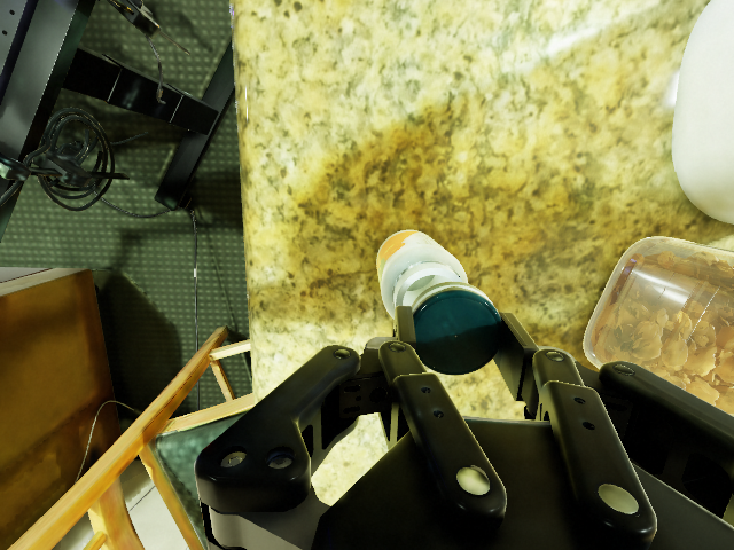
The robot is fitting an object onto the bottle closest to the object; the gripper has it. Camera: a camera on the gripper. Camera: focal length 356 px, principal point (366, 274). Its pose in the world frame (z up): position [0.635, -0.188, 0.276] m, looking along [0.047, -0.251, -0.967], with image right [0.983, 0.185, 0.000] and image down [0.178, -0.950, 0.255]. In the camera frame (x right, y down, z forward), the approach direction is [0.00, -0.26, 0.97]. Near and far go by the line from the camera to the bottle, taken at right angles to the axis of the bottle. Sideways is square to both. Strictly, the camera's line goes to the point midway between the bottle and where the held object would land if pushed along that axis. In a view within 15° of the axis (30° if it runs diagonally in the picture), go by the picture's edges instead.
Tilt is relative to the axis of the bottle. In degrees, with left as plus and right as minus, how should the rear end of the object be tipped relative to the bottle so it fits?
-5°
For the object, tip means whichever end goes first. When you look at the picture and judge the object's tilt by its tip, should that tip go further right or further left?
The tip should go further left.
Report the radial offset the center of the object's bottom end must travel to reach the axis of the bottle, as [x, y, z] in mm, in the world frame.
[-5.6, 1.5, 0.0]
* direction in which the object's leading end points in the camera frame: [0.08, -0.29, 0.95]
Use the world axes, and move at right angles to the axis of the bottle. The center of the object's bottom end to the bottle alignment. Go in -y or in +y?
+y
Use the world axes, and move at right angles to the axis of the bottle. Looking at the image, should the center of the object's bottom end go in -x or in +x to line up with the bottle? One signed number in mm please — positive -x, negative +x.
5.6
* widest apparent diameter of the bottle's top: 75 px
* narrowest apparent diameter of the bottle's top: 69 px
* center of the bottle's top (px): (432, 304)
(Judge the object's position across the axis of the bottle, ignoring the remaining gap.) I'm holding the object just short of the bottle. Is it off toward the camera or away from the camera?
It's off away from the camera.
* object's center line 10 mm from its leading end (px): (454, 331)
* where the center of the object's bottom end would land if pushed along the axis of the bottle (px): (442, 308)
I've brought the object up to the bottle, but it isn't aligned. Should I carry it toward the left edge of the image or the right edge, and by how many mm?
The left edge, 3.3 mm
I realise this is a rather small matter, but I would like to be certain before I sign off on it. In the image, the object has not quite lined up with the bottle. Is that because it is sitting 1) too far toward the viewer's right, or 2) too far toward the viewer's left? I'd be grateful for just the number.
1
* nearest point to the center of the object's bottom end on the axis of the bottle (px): (439, 317)
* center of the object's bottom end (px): (450, 322)
